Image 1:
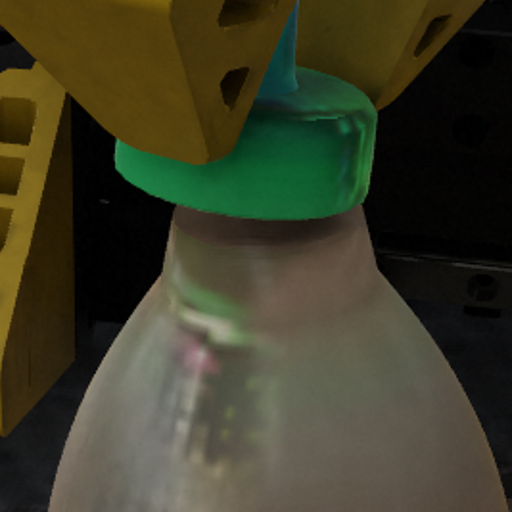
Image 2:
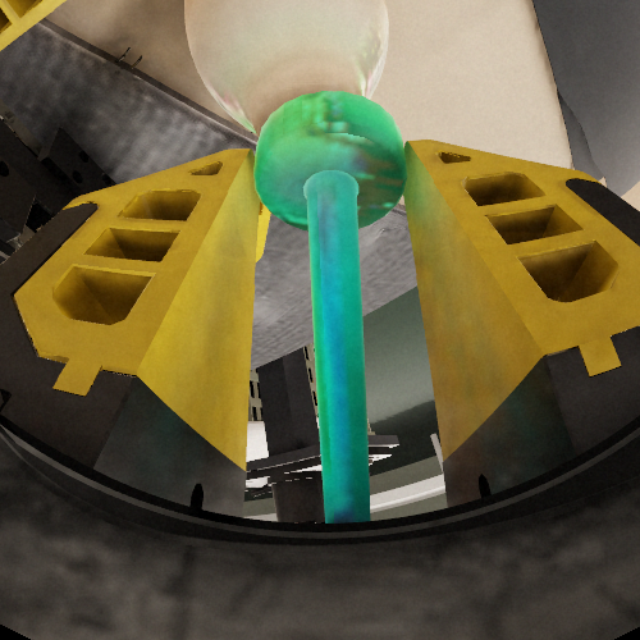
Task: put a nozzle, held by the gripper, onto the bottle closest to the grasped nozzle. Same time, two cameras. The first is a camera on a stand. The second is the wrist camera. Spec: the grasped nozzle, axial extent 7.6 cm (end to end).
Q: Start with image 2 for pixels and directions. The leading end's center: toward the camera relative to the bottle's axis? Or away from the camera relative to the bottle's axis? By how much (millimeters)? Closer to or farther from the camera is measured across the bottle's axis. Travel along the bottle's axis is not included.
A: 2 mm away
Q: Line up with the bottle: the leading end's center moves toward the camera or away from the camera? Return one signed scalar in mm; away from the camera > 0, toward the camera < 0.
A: -2
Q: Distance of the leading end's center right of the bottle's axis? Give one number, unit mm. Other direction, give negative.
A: 3
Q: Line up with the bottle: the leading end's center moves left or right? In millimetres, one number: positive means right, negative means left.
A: -3
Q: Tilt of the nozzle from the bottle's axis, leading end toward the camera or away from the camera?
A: Away
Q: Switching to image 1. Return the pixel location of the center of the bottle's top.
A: (267, 212)
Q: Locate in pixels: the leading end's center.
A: (239, 180)
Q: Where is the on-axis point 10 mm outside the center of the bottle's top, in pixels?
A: (265, 139)
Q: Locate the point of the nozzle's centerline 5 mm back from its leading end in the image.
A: (244, 143)
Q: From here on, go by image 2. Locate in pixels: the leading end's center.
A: (330, 149)
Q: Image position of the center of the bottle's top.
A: (312, 130)
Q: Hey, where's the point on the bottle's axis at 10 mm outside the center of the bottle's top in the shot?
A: (319, 161)
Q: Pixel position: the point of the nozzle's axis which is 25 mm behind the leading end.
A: (332, 235)
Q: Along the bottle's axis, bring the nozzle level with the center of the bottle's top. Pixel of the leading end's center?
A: (326, 134)
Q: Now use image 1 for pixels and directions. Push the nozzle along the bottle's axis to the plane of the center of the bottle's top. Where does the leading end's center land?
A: (240, 217)
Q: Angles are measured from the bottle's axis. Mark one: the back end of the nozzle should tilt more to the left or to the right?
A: left
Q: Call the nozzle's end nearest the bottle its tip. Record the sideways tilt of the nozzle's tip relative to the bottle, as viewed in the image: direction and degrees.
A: Left, 9°
